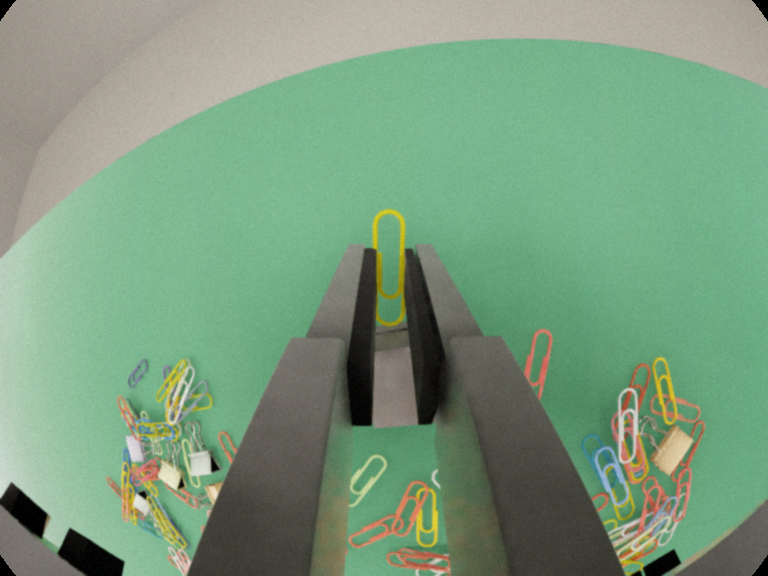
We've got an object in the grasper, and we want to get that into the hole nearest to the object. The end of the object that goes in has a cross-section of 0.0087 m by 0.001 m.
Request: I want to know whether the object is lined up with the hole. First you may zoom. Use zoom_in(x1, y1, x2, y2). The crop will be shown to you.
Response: zoom_in(300, 210, 440, 350)
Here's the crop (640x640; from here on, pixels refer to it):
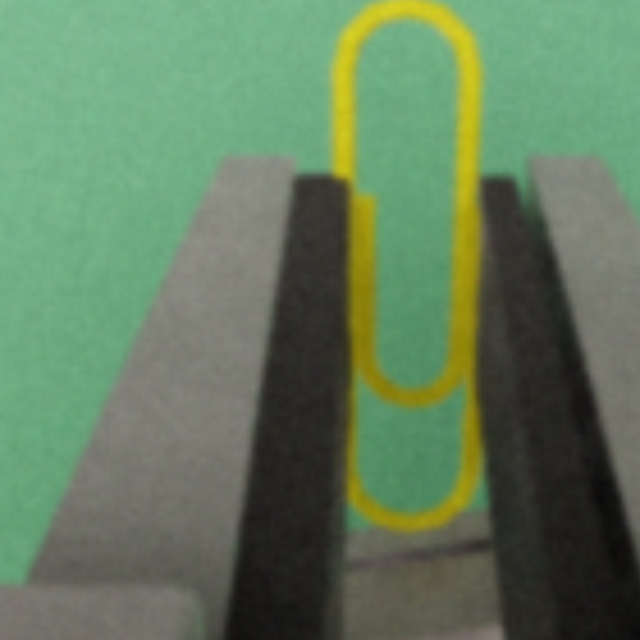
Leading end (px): [407, 531]
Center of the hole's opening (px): [417, 555]
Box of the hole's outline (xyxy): [341, 536, 493, 573]
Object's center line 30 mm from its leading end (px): [416, 46]
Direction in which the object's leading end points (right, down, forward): [-0.01, 0.89, 0.46]
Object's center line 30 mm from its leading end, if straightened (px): [278, 50]
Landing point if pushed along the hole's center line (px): [413, 552]
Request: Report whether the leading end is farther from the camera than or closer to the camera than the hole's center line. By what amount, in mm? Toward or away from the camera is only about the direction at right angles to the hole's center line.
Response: Farther, 1 mm
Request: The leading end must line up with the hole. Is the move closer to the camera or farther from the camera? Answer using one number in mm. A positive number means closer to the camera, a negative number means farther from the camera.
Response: 1
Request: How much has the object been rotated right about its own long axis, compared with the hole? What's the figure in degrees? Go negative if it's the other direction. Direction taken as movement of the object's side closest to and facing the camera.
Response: 4
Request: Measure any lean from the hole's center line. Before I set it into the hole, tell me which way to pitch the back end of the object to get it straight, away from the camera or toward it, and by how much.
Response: Away from the camera by 8°
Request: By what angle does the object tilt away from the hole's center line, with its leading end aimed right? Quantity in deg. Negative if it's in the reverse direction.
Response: -13
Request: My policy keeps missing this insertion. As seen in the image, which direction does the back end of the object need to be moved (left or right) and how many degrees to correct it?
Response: Left, 13 degrees
